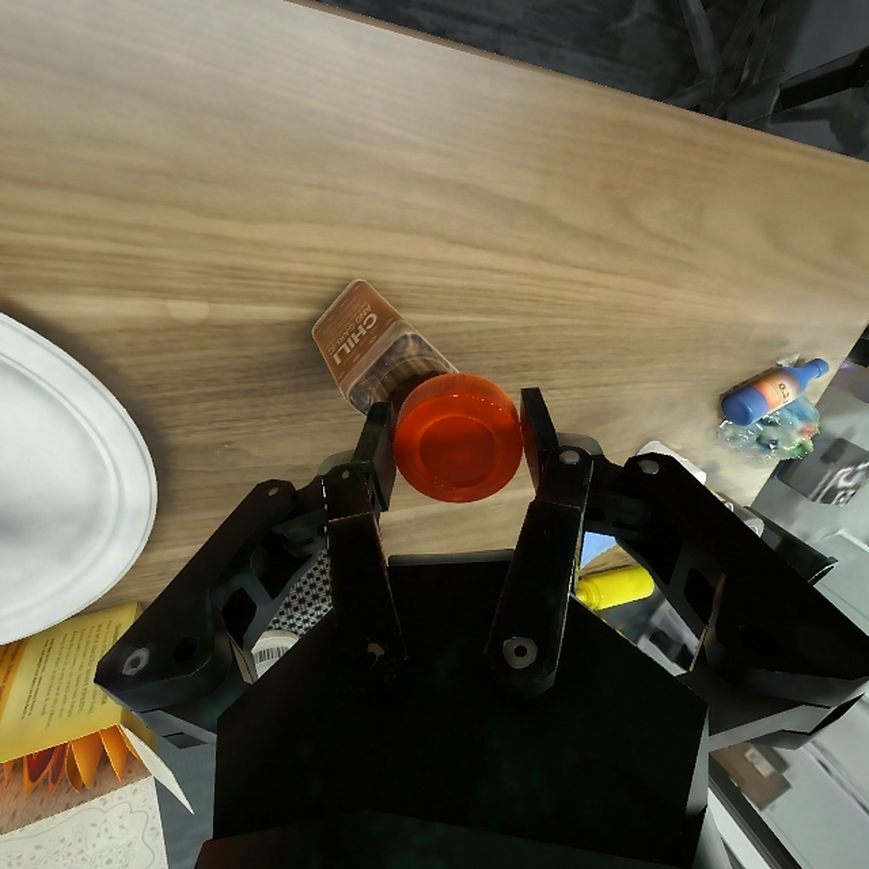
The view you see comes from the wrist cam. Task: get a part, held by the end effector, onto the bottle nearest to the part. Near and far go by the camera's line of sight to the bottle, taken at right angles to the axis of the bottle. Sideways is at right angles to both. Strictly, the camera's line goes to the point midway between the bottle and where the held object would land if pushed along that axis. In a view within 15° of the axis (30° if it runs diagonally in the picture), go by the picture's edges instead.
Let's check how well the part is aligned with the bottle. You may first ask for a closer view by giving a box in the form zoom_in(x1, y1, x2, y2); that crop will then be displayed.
zoom_in(360, 300, 560, 500)
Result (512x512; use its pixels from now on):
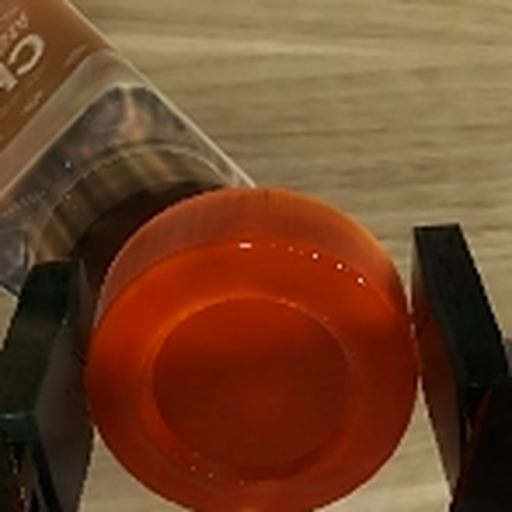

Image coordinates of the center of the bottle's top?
[167, 289]

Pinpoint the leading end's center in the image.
[252, 331]

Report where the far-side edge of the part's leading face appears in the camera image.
[322, 446]

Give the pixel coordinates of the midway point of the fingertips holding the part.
[250, 289]

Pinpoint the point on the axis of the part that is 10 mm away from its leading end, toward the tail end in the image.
[250, 368]

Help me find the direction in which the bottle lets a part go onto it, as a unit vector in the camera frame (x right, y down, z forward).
[-0.39, -0.52, 0.76]

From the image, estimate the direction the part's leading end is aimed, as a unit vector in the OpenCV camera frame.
[0.07, -0.50, 0.87]

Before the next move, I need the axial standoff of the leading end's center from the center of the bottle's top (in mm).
21.6

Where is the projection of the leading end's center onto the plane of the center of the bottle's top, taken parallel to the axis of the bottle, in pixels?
[192, 261]

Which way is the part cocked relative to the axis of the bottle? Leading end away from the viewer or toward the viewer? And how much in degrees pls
19° away

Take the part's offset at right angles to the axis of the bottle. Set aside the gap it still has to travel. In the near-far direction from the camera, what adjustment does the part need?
Move it farther from the camera.

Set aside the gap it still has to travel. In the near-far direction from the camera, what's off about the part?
It's too near the camera.

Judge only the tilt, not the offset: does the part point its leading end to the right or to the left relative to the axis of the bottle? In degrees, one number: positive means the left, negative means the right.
-20

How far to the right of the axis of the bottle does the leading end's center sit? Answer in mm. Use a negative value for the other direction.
5.8
